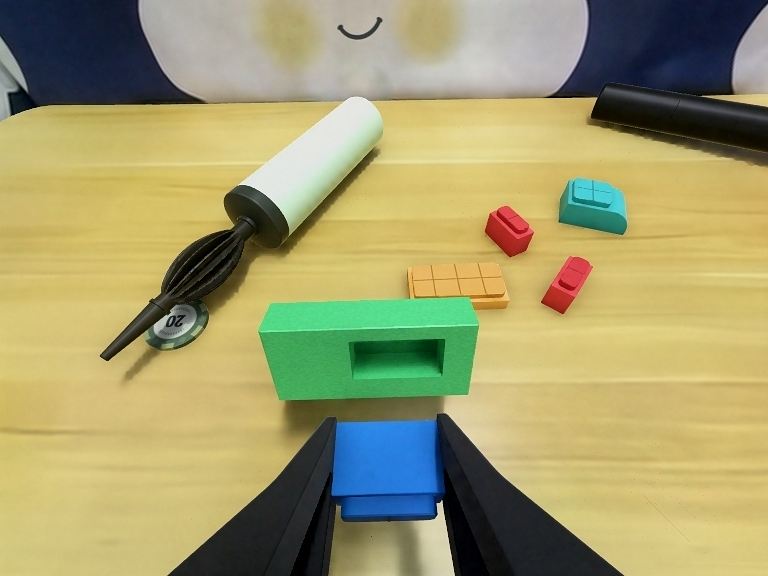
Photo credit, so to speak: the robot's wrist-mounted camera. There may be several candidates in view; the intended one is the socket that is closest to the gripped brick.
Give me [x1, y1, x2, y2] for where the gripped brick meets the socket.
[260, 300, 530, 570]
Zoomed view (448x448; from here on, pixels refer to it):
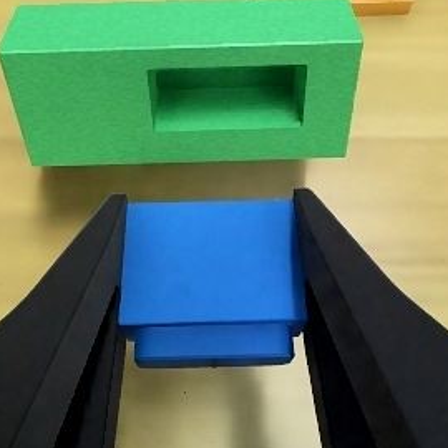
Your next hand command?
Swing the gripped brick's back end 16° towards the camera, pivoting on its leading end. Shift the gripped brick 4.6 mm right. Then slide it straight in.
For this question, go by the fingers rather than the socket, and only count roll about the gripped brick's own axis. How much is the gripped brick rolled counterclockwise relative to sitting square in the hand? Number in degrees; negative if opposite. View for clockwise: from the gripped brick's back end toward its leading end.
-1
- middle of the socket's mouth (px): x=227, y=99
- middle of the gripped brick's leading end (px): x=210, y=215
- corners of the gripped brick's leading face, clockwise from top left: x=124, y=203, x=296, y=199, x=288, y=227, x=133, y=230
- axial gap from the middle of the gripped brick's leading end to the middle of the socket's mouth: 29.2 mm
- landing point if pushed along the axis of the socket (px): x=208, y=105
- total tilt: 16°
